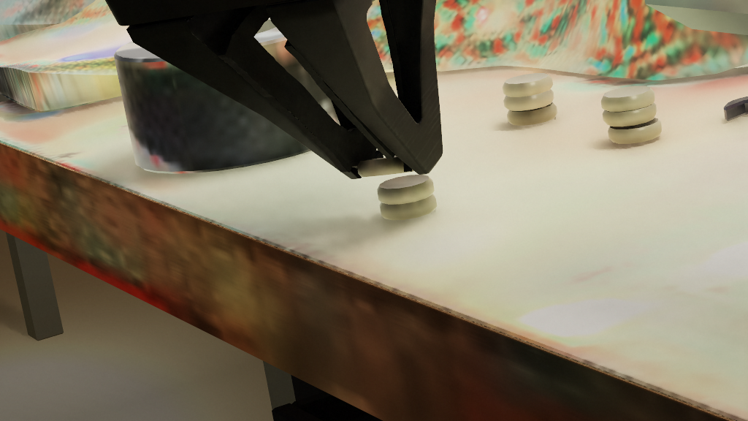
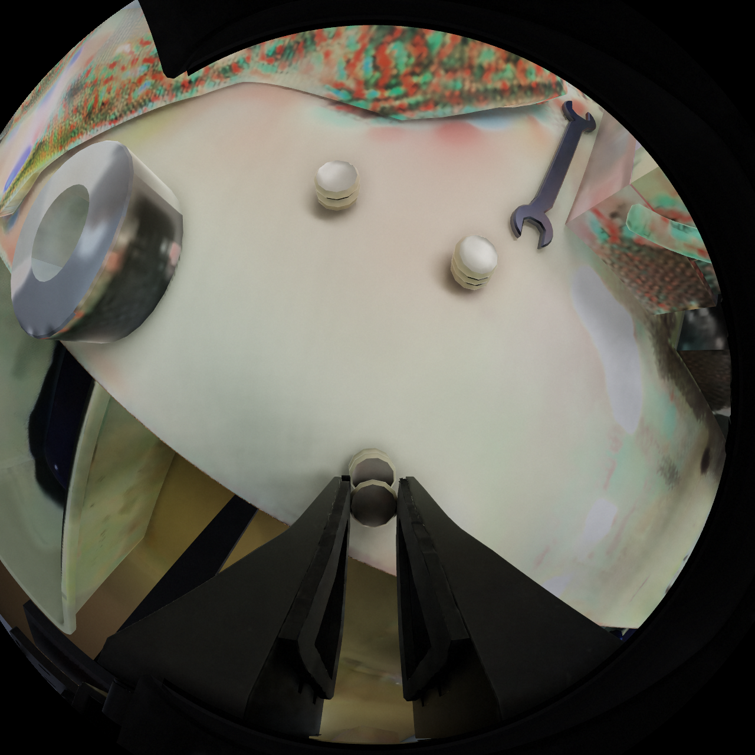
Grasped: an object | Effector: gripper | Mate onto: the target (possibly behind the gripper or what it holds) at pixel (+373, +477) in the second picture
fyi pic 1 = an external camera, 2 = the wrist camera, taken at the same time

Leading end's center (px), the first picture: (387, 174)
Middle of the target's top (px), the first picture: (404, 181)
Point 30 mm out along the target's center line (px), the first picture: (386, 77)
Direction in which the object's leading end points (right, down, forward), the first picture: [0.11, 0.99, 0.04]
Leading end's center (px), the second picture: (373, 502)
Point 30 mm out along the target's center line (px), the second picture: (380, 519)
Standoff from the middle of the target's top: 4.4 mm
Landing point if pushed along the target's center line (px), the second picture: (372, 497)
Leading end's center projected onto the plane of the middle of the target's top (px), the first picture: (390, 189)
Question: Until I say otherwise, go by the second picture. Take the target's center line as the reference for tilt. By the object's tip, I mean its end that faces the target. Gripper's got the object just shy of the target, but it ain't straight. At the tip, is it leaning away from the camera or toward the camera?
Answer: Away
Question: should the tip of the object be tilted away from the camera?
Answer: no
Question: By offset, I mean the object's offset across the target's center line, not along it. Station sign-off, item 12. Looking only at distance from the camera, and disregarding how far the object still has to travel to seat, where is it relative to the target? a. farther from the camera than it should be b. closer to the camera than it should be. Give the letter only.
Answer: a
